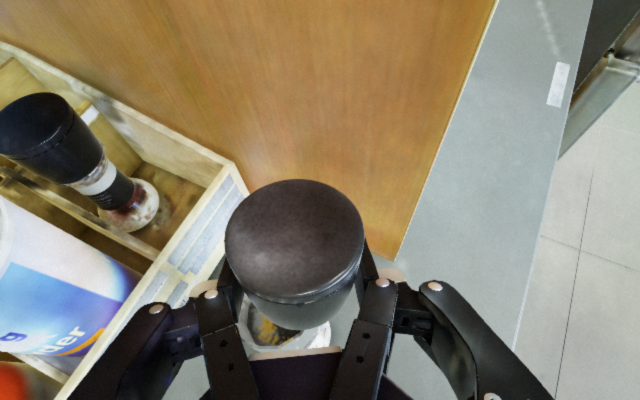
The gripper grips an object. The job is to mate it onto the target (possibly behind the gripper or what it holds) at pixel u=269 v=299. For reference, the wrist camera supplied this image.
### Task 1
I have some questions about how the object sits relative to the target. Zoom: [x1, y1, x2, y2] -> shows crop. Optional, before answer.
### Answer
[150, 130, 420, 400]
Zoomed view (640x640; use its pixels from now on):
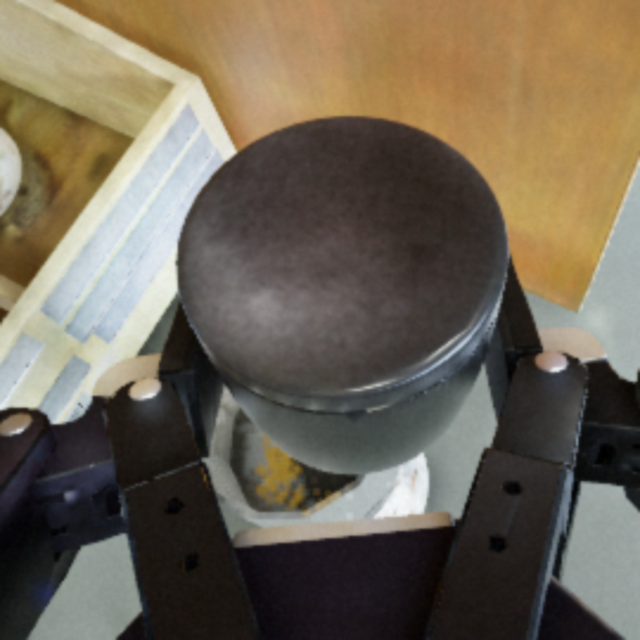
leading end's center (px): (358, 359)
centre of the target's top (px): (282, 402)
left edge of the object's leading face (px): (243, 359)
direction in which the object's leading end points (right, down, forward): [0.02, 0.62, 0.78]
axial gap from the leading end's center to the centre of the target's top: 6.7 mm
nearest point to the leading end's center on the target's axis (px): (277, 396)

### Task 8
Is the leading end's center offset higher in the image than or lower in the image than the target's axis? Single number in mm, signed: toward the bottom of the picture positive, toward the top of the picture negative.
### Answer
-7.7

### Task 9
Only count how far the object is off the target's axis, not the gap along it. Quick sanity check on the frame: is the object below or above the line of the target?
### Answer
Above

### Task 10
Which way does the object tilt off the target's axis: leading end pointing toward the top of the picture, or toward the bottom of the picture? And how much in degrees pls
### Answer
down, 10°

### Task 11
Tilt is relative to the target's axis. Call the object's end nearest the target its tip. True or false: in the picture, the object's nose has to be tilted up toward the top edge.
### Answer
True

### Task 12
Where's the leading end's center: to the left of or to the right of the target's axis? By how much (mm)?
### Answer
right, 17.7 mm

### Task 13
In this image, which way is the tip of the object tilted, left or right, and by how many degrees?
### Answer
Left, 3 degrees

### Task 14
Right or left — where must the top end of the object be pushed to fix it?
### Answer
It must be pushed to the left.
